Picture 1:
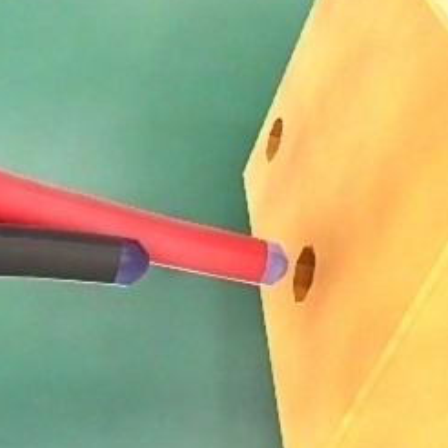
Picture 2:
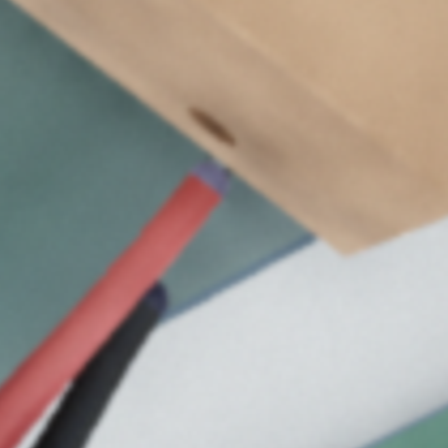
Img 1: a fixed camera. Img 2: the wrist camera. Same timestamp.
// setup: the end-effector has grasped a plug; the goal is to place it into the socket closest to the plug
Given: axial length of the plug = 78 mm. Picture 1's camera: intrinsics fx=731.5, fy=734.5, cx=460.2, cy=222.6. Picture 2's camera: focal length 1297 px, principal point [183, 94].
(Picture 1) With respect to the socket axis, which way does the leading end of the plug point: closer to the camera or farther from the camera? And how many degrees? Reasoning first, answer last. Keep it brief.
If it were straight, the plug would be seen about 72° from end-on
It's seen about 72° from end-on
Its rear end leans 72 - 72 = 0°
Answer: 0 deg

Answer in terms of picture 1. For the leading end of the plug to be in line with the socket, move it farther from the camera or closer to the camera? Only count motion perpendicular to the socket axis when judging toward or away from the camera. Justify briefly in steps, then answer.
Picture 1: leading end at [286, 266], socket at [303, 273]
Picture 2: leading end at [220, 166], socket at [211, 126]
Let g be the gap along the axis, d the offset away from picture 1's camera, and s the offset downward in picture 1
s ≈ -0.4 mm
In picture 1 it looks 2.1 mm out along the axis: 0.94 g + 0.34 d = 2.1
In picture 2 it looks 3.7 mm across the axis (right is positive): -0.79 d + 0.61 s = 3.7
Solving: g = 4.0 mm, d = -5.0 mm
Answer: farther

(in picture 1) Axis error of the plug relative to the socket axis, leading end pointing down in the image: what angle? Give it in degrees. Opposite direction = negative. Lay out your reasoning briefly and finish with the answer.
Leading end at [286, 266]
20 mm back along its center line: [100, 235]
If it were straight, that would be at [101, 230]
The difference has a component of 4.5 px down in the image
At about 9.78 px/mm, that's 4.5 / 9.78 = 0.5 mm
Its rear end leans asin(0.5 / 20) = 1° that way, so its leading end points up in the image
Answer: -1
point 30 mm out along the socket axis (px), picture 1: [34, 221]
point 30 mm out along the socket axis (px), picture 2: [60, 325]
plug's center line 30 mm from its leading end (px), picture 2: [66, 375]
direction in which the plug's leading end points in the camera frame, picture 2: [0.59, -0.78, 0.21]
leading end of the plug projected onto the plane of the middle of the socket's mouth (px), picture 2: [240, 140]
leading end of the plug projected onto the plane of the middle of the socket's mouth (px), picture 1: [318, 272]

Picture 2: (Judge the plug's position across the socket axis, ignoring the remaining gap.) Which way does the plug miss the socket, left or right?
right

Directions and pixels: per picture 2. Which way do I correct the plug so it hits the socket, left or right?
left
